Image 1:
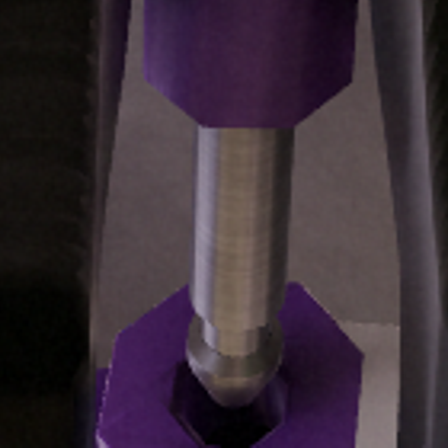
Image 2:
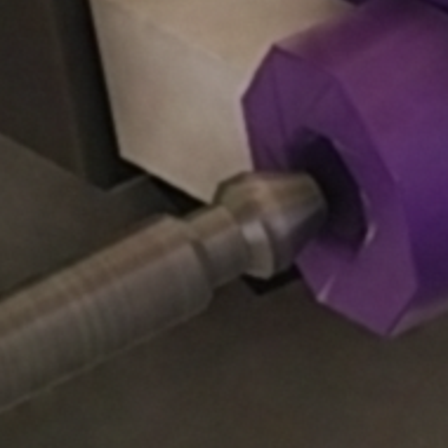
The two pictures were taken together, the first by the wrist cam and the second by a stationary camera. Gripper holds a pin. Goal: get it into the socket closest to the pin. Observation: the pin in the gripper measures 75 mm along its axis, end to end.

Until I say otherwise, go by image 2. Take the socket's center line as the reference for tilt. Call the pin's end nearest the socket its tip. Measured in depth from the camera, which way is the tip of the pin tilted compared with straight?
Toward the camera
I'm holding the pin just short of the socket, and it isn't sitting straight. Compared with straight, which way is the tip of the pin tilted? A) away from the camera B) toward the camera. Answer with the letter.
B
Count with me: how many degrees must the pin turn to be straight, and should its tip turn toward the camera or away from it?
6 degrees, away from the camera.
